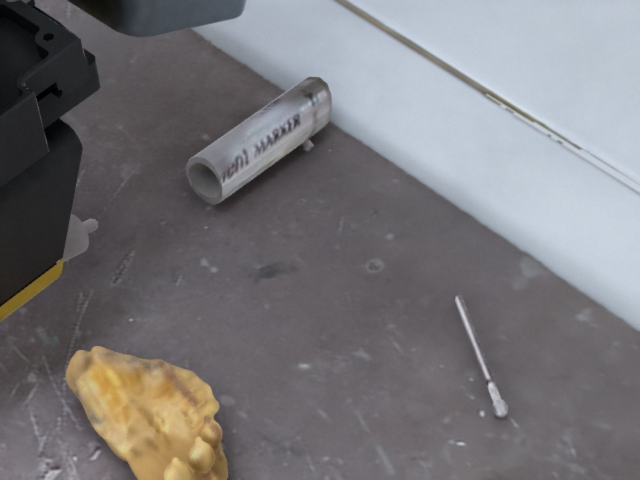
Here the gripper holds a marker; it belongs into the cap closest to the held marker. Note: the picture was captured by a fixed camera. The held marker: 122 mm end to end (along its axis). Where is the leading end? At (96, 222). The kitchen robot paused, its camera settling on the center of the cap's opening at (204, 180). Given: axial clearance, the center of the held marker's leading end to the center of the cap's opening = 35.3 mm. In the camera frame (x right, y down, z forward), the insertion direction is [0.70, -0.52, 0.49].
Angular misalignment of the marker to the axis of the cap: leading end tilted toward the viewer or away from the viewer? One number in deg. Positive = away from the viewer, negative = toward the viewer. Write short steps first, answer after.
If it were straight, the marker would be seen about 65° from end-on
It's seen about 55° from end-on
Its back end leans 65 - 55 = 10° toward the viewer, so its leading end points away from the viewer
So: 10

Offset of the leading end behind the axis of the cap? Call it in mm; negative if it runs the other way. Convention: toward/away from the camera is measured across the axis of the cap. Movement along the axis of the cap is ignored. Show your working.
Leading end at (96, 222), cap at (204, 180)
Gap along the axis ≈ 35.3 mm
Pushed straight in, it lands at (193, 155)
Its miss has a component of 5.7 px toward the viewer
Scale that way ≈ 1.7 px/mm
Offset = 5.7 / 1.7 = 3.4 mm
So: -3.4

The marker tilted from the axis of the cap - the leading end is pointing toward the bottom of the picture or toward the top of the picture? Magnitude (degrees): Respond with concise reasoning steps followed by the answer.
Leading end at (96, 222)
10 mm back along its center line: (68, 236)
If it were straight, that would be at (67, 242)
The difference has a component of 5.0 px toward the top of the picture
At about 3.83 px/mm, that's 5.0 / 3.83 = 1.3 mm
Its back end leans asin(1.3 / 10) = 7° that way, so its leading end points toward the bottom of the picture
So: down, 7 degrees
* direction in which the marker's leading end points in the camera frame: [0.68, -0.36, 0.64]
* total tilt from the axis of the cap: 13 degrees
